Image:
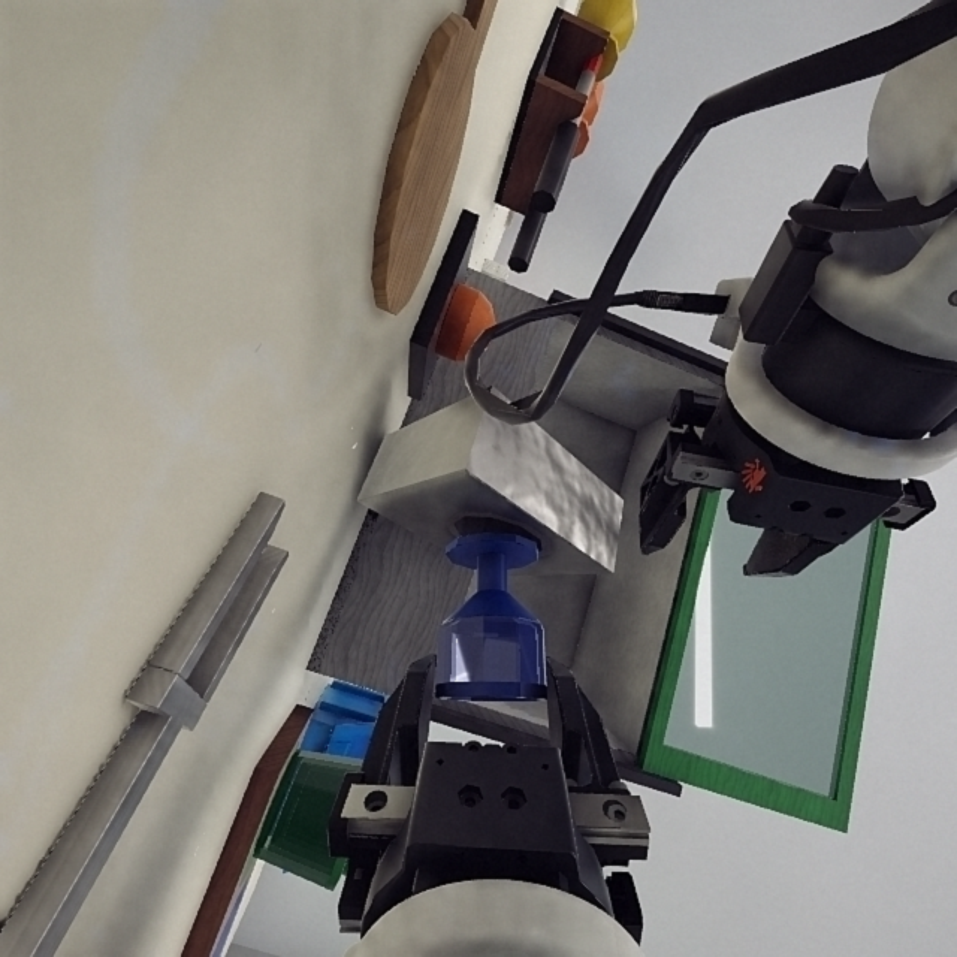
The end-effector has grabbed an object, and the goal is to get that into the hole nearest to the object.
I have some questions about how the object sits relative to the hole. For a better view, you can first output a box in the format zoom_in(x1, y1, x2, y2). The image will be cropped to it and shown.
zoom_in(310, 420, 640, 750)
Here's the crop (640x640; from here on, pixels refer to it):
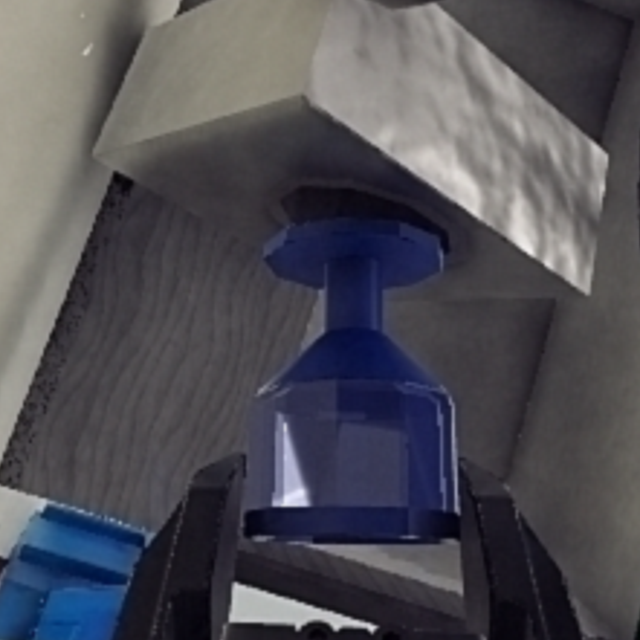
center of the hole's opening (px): (364, 226)
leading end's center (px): (354, 249)
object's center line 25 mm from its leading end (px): (353, 352)
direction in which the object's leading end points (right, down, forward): [0.02, -0.88, 0.47]
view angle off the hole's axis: 70°
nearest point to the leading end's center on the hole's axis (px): (356, 254)
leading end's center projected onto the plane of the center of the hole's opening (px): (361, 220)
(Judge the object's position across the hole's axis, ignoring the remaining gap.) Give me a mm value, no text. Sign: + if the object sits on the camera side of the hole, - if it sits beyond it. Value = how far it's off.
3.4
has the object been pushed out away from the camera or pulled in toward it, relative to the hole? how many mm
pulled in toward the camera, 3.4 mm
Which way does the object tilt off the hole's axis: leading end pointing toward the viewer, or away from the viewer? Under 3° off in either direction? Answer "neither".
neither
